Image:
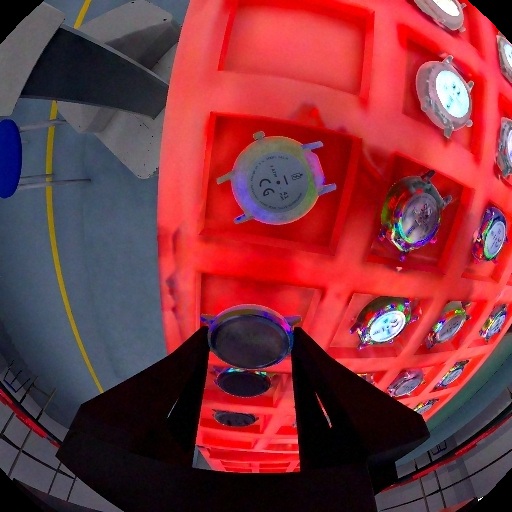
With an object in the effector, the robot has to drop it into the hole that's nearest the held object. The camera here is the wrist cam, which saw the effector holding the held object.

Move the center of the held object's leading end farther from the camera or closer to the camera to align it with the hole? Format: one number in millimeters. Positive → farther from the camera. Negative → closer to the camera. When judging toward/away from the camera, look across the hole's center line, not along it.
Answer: 4

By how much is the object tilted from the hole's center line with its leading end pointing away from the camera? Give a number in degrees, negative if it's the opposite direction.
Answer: 1
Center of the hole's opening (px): [253, 321]
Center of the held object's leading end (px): [251, 330]
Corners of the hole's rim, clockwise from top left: [195, 270], [323, 289], [297, 357], [195, 344]
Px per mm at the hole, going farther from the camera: 1.3
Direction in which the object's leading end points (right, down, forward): [0.03, -0.40, 0.91]
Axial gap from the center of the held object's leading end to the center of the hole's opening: 12 mm
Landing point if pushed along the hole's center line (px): [252, 315]
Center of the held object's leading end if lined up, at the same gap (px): [252, 336]
